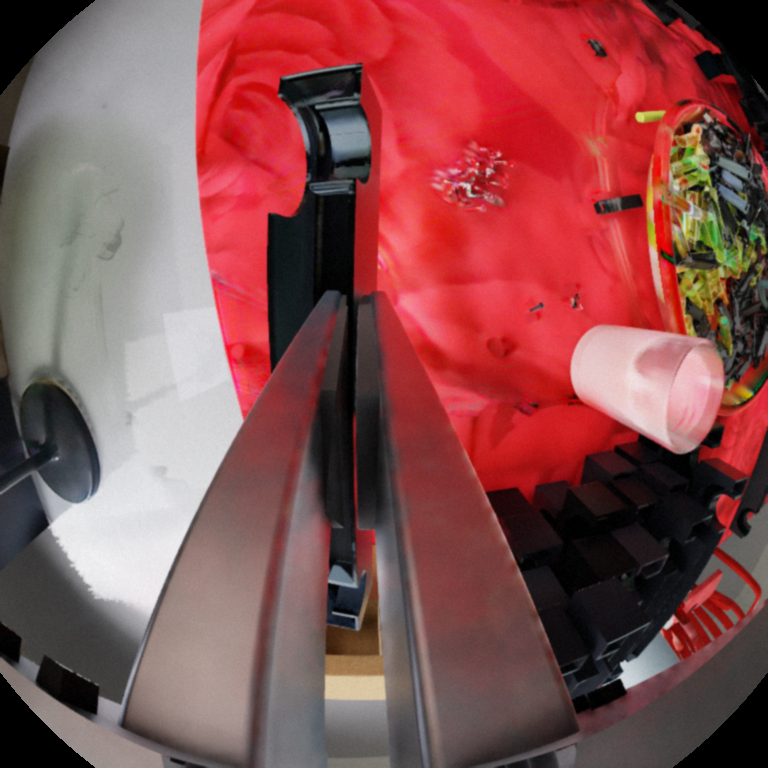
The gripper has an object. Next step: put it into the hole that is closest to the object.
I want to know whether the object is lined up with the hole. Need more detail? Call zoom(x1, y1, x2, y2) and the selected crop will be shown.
zoom(210, 490, 430, 710)
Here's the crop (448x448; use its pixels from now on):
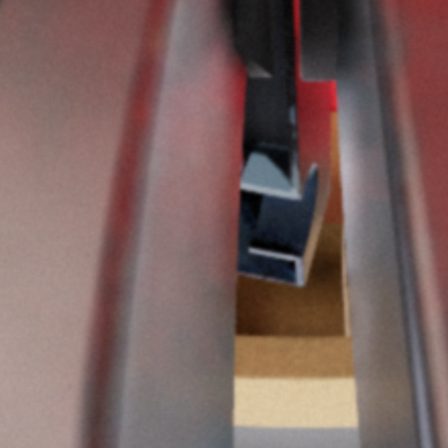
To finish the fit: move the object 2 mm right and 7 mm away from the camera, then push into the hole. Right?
Not yet. That move goes the wrong way. Swing the object's back end 4 degrees away from the camera, pivoting on its leading end. Twist it 12 degrees counterclockwise, as seen from its back end. Move the object 2 mm right and 7 mm toward the camera. Then slide it straight in.
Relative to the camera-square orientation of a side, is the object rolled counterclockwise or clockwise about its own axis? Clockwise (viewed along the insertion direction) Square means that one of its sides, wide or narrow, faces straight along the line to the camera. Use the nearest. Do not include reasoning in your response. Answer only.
clockwise
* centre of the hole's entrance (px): (285, 276)
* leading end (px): (270, 227)
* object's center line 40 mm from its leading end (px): (260, 115)
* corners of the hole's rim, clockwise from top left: (231, 221), (342, 223), (349, 336), (219, 334)
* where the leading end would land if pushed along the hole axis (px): (273, 256)
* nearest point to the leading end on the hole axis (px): (283, 248)
